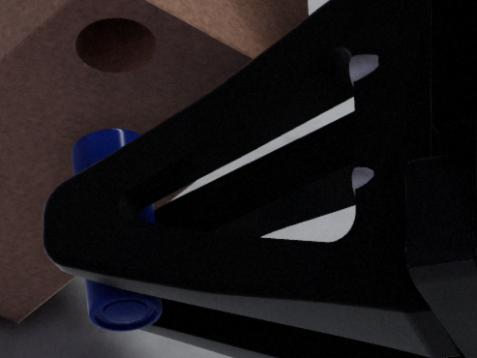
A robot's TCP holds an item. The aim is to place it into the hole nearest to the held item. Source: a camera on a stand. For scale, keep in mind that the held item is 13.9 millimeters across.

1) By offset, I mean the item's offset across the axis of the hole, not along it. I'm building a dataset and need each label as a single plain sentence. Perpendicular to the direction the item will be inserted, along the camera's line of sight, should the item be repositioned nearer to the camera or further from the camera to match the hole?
It should be repositioned nearer to the camera.

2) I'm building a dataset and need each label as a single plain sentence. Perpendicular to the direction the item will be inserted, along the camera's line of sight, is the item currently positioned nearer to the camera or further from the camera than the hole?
It is positioned further from the camera.

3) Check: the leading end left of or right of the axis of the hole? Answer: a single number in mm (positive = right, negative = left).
-1.0

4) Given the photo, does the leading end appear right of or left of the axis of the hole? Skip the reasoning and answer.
left

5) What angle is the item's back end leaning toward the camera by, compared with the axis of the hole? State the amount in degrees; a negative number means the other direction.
-9.1

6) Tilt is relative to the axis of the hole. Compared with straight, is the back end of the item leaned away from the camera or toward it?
Away from the camera

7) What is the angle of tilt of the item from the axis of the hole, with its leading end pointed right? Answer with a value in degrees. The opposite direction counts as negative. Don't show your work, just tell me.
-4.6

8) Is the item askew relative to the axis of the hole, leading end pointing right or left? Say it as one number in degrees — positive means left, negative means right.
4.6

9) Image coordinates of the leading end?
[109, 148]

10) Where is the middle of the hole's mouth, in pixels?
[115, 45]

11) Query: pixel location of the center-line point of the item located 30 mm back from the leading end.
[123, 294]

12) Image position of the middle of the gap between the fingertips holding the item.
[87, 255]

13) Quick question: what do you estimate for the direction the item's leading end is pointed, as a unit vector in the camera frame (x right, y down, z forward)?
[-0.07, -0.84, 0.54]

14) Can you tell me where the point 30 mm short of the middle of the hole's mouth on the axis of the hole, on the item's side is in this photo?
[115, 172]

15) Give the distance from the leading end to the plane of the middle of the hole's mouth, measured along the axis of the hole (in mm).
15.4 mm

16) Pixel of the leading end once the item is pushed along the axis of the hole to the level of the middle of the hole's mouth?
[110, 84]

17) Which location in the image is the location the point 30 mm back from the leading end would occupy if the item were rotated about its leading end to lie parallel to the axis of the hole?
[109, 279]
